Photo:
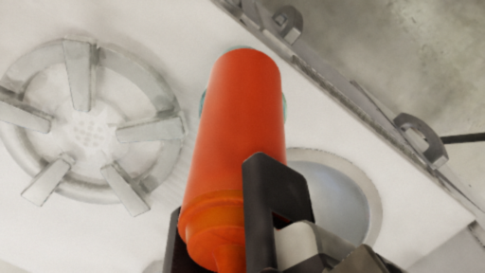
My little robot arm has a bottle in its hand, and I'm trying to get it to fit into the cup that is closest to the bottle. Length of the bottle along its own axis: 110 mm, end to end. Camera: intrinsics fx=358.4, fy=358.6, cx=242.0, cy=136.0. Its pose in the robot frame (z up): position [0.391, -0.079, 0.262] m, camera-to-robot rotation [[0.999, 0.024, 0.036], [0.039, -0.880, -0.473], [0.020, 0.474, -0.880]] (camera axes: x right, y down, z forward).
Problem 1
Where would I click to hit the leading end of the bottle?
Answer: (245, 79)

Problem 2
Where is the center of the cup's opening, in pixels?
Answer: (243, 113)

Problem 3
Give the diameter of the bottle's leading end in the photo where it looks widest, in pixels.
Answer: 71 px

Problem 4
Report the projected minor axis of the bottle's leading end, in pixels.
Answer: 60 px

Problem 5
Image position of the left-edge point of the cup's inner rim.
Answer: (200, 116)

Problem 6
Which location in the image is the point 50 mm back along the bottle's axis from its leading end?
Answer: (240, 153)

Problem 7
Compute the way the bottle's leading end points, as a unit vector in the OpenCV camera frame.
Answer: [0.05, -0.67, 0.74]

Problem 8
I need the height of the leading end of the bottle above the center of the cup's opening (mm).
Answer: 9.5 mm

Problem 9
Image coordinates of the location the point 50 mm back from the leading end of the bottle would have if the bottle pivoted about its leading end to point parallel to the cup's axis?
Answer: (249, 126)

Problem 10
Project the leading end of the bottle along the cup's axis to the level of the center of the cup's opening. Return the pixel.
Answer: (244, 73)

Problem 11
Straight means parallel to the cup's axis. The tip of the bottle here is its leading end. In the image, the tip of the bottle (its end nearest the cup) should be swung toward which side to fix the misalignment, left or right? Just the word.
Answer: left

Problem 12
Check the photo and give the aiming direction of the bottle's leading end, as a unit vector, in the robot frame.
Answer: [0.06, 0.25, -0.97]

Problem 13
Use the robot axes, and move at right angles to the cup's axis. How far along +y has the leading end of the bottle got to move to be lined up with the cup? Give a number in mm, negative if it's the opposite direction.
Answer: -22.3

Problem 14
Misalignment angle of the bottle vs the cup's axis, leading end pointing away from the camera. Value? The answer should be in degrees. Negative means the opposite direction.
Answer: -14

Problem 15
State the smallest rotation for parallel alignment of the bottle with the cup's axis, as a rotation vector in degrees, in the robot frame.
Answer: [-14, 3, 0]

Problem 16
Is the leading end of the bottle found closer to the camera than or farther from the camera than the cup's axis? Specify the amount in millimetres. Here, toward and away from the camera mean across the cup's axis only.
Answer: Closer, 22.2 mm
